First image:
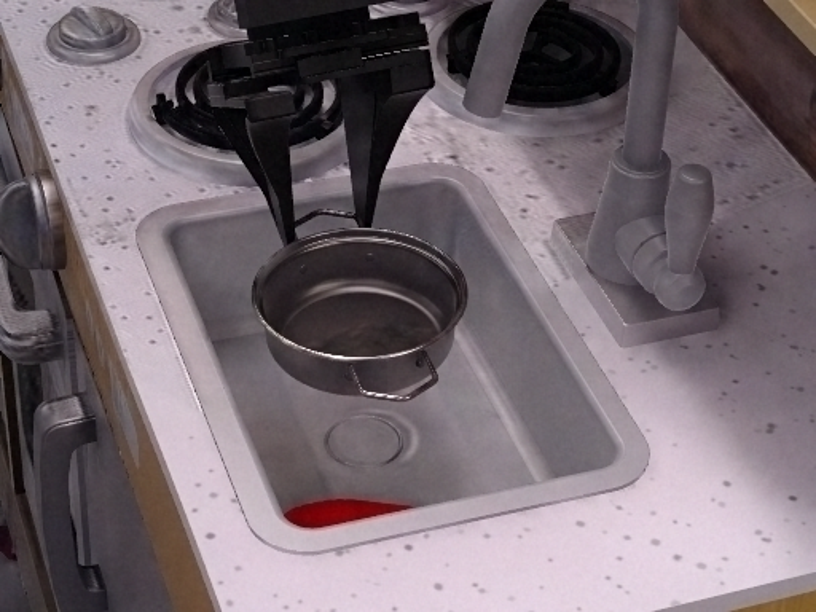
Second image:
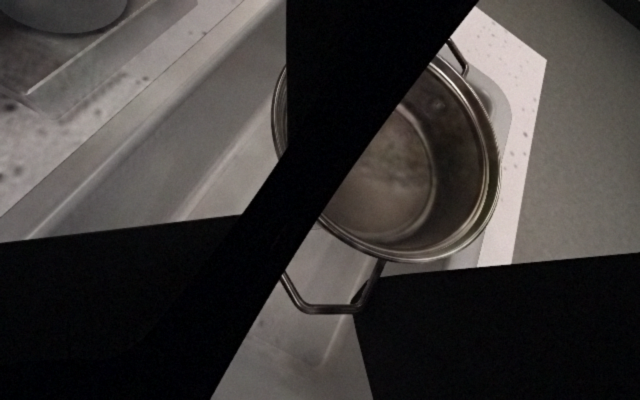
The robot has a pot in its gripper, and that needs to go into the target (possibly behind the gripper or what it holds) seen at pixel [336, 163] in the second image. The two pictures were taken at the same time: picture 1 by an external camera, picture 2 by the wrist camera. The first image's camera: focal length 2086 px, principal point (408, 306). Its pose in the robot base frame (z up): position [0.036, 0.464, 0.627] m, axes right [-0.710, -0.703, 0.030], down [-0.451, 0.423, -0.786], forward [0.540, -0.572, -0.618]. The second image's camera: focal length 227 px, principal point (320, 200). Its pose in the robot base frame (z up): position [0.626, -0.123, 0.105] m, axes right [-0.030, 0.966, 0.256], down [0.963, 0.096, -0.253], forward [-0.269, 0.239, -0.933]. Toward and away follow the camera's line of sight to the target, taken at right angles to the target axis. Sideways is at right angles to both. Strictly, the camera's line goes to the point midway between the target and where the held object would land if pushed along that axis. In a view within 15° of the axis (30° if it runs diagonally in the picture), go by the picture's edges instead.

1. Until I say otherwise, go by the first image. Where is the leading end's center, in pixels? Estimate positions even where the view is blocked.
(360, 341)
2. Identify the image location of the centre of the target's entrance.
(380, 333)
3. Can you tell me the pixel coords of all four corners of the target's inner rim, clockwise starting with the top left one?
(159, 222), (454, 172), (632, 461), (288, 535)
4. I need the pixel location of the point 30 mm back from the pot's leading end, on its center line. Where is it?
(359, 291)
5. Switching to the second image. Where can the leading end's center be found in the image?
(366, 161)
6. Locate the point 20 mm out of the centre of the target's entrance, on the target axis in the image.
(350, 144)
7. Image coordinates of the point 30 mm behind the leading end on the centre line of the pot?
(401, 131)
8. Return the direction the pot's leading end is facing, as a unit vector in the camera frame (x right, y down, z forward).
[-0.27, 0.24, 0.93]
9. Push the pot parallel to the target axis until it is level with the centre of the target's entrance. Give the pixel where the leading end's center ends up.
(362, 164)
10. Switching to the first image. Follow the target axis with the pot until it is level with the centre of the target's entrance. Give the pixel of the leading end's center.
(360, 348)
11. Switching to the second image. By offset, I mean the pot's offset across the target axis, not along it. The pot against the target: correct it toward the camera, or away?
toward the camera
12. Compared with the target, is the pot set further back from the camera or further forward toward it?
Further back
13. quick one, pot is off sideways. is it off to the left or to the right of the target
to the right
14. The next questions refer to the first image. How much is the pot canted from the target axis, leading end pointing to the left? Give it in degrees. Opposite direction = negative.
-1
